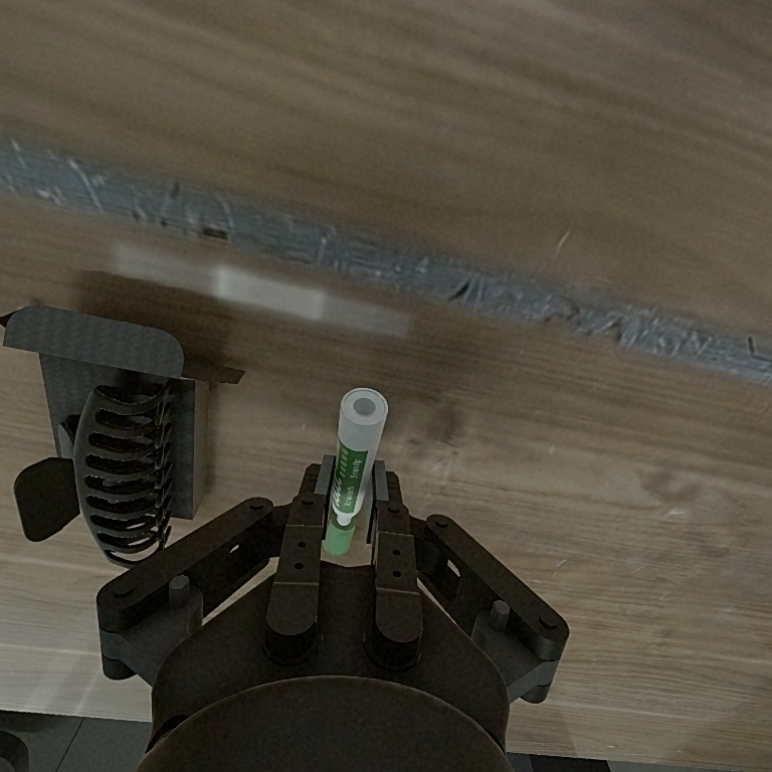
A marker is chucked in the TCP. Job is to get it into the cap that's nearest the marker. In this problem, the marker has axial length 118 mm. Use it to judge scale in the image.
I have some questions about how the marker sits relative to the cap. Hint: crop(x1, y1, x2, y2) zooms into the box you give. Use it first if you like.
crop(290, 460, 400, 570)
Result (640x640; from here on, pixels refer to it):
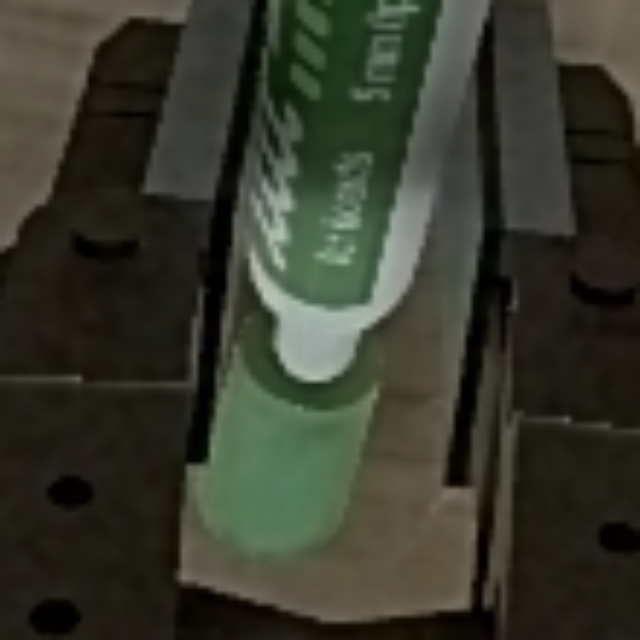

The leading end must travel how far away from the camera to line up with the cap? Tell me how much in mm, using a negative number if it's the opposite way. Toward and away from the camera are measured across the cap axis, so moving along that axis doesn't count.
5.5

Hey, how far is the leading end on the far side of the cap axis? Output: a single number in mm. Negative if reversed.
-5.5

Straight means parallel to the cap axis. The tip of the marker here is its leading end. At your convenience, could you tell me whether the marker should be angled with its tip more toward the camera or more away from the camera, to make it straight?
Toward

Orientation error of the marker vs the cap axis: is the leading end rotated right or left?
right

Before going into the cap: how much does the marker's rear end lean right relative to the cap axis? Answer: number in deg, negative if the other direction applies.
-3
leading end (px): (302, 373)
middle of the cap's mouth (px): (312, 350)
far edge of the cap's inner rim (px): (322, 317)
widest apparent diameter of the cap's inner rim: 90 px
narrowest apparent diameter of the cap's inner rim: 69 px
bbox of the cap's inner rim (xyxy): [268, 314, 355, 386]
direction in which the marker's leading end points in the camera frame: [-0.15, 0.64, 0.75]
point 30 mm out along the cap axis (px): (373, 141)
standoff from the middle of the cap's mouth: 2.3 mm
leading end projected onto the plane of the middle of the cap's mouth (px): (298, 388)
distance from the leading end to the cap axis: 5.5 mm
